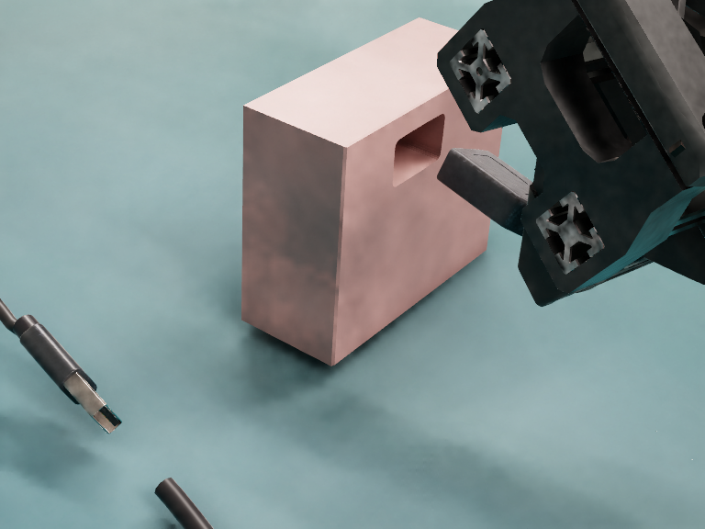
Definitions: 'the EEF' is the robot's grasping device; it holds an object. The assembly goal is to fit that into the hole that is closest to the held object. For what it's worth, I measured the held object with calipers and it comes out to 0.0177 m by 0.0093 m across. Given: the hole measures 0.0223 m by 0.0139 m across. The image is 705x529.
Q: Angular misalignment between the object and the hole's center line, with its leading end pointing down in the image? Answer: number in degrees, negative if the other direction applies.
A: -12.1
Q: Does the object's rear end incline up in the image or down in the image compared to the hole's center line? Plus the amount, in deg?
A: 12.1° down
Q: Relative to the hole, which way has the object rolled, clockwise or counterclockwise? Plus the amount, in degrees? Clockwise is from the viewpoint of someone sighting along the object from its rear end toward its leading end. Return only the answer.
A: 21.9° clockwise
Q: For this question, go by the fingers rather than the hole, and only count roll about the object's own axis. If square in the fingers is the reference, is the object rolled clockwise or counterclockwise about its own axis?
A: Clockwise
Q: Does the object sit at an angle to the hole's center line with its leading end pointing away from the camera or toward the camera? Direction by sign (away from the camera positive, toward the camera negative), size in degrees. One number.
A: 4.4
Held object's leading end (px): (461, 163)
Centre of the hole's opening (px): (419, 150)
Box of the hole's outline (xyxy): [391, 111, 445, 189]
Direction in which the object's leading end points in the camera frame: [-0.66, -0.55, 0.51]
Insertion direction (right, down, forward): [-0.80, -0.37, 0.48]
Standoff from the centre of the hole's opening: 14.2 mm
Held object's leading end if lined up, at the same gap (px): (465, 168)
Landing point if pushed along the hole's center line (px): (414, 145)
